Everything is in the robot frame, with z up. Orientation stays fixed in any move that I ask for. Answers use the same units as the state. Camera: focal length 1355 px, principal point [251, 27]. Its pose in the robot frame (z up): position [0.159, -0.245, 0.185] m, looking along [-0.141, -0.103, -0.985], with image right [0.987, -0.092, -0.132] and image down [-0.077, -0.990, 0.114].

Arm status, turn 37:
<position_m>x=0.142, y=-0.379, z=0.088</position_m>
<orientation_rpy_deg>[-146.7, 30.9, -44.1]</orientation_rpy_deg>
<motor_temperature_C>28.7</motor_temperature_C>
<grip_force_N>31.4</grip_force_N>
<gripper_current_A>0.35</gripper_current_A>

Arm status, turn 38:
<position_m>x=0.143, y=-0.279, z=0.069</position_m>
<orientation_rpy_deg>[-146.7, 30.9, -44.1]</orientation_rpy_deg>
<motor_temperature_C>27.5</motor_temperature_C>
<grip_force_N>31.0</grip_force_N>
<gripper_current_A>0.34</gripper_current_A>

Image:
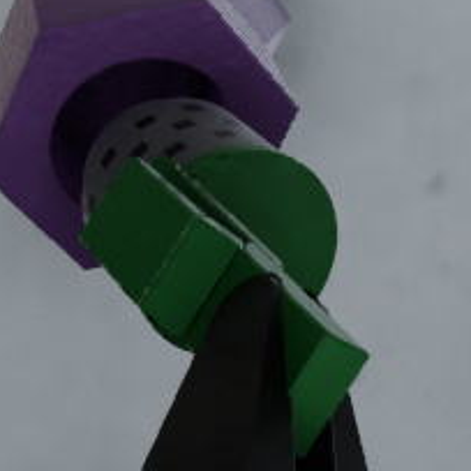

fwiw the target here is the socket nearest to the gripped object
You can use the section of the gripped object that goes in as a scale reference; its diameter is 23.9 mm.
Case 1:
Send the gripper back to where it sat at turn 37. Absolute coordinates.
x=0.142, y=-0.379, z=0.088
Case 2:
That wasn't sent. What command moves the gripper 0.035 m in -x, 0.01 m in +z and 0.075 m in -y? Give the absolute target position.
x=0.108, y=-0.354, z=0.079
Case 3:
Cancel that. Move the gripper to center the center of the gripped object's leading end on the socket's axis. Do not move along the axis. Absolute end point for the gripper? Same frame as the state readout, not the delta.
x=0.142, y=-0.277, z=0.070
